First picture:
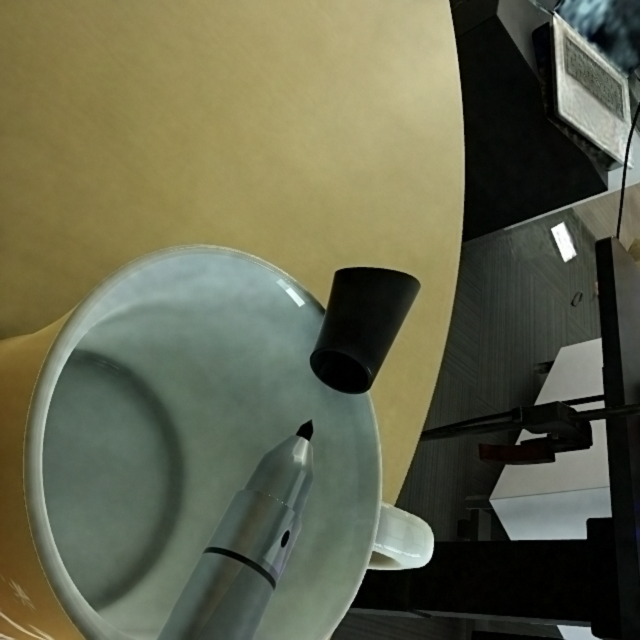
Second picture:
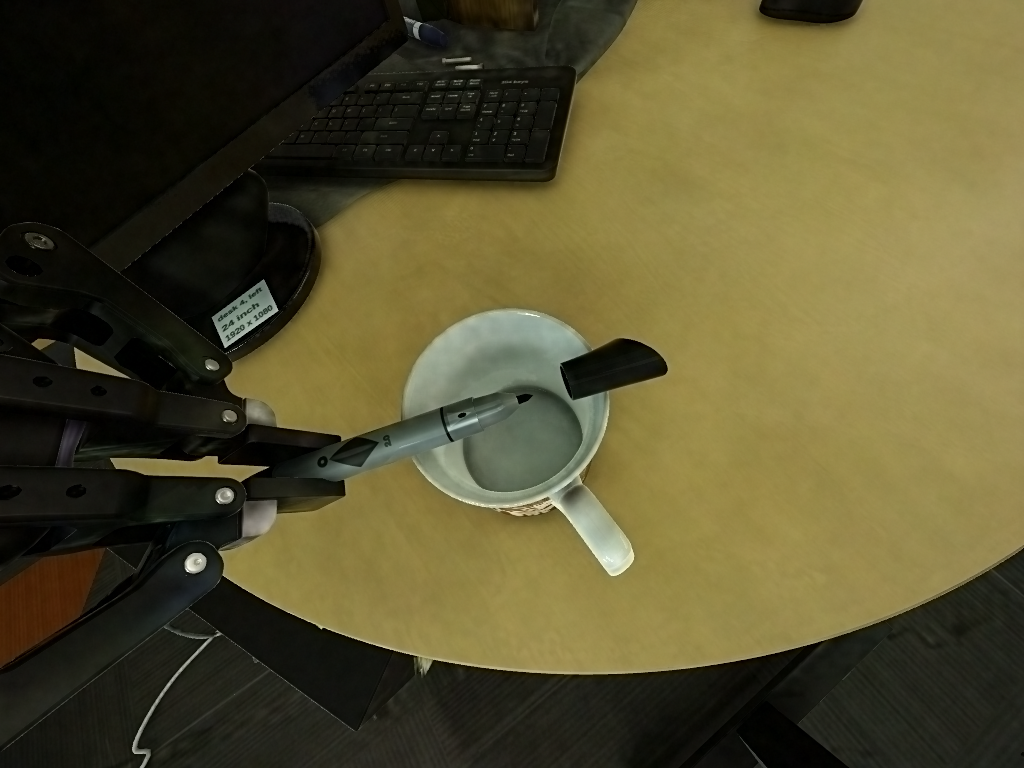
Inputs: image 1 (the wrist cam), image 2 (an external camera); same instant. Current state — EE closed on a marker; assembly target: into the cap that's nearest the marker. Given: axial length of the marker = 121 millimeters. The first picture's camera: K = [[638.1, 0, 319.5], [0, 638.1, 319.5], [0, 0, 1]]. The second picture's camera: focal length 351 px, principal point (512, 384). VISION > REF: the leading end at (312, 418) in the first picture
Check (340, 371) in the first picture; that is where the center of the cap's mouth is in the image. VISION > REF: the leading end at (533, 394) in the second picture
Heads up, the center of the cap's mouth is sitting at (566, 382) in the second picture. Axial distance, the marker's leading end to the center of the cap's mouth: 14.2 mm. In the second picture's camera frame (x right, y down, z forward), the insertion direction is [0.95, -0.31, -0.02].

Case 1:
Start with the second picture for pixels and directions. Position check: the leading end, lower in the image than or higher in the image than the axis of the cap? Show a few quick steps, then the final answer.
Leading end at (533, 394), cap at (566, 382)
Gap along the axis ≈ 14.2 mm
Pushed straight in, it lands at (566, 384)
Its miss has a component of 2.2 px down in the image
Scale that way ≈ 2.45 px/mm
Offset = 2.2 / 2.45 = 0.9 mm
Final answer: lower
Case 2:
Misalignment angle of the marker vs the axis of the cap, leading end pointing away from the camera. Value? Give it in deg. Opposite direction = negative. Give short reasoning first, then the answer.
Leading end at (533, 394)
50 mm back along its center line: (418, 434)
If it were straight, that would be at (418, 431)
The difference has a component of 0.8 px closer to the camera
At about 0.77 px/mm, that's 0.8 / 0.77 = 1.0 mm
Its back end leans asin(1.0 / 50) = 1° that way, so its leading end points farther from the camera
Final answer: +1
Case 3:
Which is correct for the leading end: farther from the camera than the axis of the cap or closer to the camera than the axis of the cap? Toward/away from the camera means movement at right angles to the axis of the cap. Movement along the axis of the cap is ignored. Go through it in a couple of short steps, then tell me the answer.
The second picture: leading end at (533, 394), cap at (566, 382)
The first picture: leading end at (312, 418), cap at (340, 371)
Let g be the gap along the axis, d the offset away from the second picture's camera, and s the offset downward in the second picture
s ≈ 0.9 mm
In the second picture it looks 14.3 mm out along the axis: 0.99 g + 0.12 d = 14.3
In the first picture it looks -0.8 mm across the axis (right is positive): -0.83 d + 0.55 s = -0.8
Solving: g = 14.3 mm, d = 1.6 mm
Final answer: farther
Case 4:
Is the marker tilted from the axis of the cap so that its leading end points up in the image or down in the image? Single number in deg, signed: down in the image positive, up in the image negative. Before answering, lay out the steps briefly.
Leading end at (533, 394)
50 mm back along its center line: (418, 434)
If it were straight, that would be at (418, 431)
The difference has a component of 2.2 px down in the image
At about 2.42 px/mm, that's 2.2 / 2.42 = 0.9 mm
Its back end leans asin(0.9 / 50) = 1° that way, so its leading end points up in the image
Final answer: -1
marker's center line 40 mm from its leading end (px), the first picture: (230, 587)
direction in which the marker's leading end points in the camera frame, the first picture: [0.37, -0.67, 0.64]
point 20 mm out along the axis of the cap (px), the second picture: (519, 397)
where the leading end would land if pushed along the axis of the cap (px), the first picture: (335, 373)
